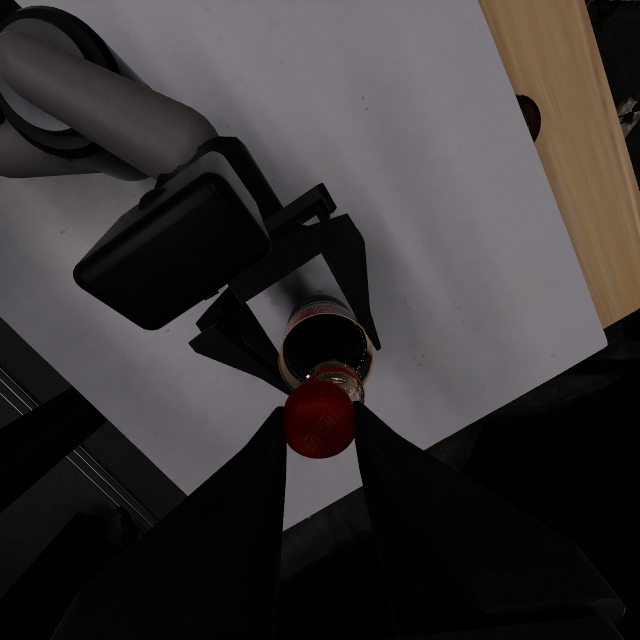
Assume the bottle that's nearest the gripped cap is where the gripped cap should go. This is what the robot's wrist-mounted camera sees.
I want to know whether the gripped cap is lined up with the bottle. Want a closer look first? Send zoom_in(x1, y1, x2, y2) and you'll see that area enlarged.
zoom_in(240, 340, 410, 510)
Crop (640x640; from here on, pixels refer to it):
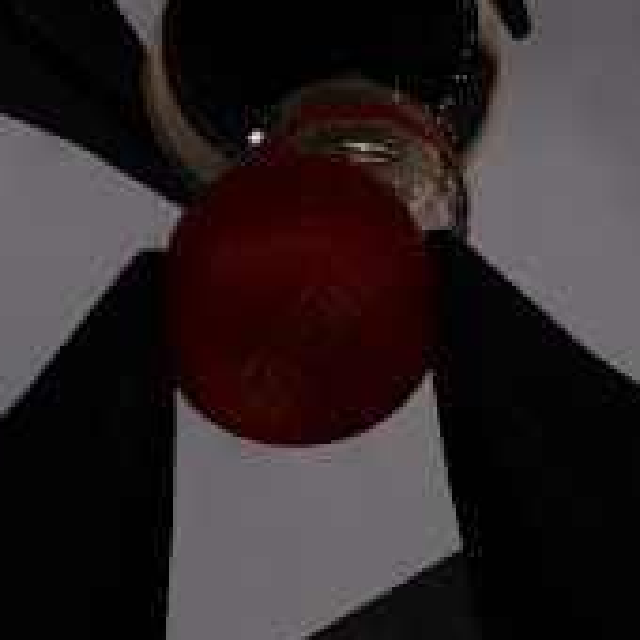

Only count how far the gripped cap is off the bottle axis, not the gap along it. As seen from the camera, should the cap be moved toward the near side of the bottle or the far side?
far

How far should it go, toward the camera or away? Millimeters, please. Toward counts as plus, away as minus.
-2.9 mm

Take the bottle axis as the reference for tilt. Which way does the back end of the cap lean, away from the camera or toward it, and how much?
Away from the camera, 2.3 degrees.

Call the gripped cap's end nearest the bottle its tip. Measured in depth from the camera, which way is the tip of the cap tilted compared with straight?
Toward the camera

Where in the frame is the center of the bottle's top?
(361, 273)

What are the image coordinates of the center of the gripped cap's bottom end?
(296, 266)

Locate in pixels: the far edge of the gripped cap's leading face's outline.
(311, 373)

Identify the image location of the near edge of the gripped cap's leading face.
(280, 151)

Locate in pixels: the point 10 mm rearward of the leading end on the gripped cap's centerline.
(301, 325)

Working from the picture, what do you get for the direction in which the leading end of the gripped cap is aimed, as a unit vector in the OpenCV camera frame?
[-0.06, -0.29, 0.96]

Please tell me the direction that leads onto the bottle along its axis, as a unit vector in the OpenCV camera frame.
[-0.05, -0.25, 0.97]

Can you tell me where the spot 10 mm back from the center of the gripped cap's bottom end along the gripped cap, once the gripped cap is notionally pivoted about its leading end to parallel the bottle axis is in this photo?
(300, 322)

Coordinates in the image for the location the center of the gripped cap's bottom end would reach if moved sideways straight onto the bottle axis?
(363, 280)
